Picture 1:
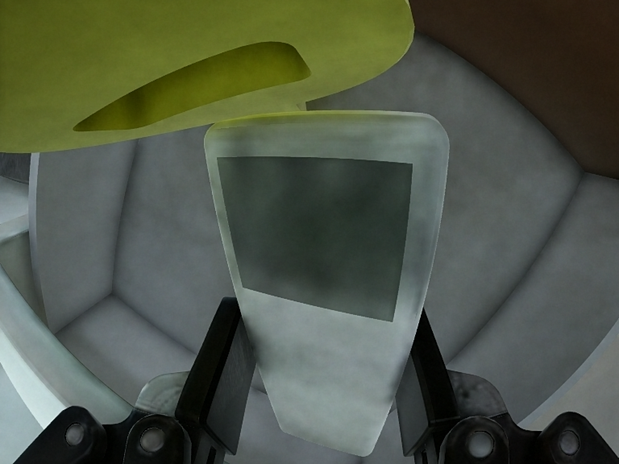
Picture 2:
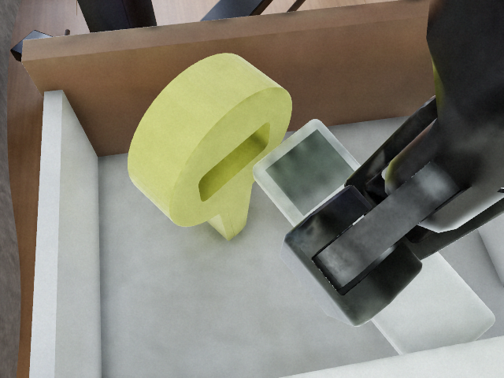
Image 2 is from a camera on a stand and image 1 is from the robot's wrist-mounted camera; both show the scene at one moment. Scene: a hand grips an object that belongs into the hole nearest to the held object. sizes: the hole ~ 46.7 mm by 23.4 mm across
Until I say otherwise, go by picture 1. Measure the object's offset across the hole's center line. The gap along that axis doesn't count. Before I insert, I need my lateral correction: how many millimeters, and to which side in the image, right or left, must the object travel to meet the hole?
24 mm, left

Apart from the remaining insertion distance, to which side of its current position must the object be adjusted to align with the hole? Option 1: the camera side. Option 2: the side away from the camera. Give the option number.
2

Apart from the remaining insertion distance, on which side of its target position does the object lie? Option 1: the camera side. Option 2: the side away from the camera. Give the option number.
1

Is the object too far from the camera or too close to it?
Too close to the camera, by 5 mm.

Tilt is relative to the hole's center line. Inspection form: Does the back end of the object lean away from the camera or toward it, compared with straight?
The back end leans 12° away from the camera.
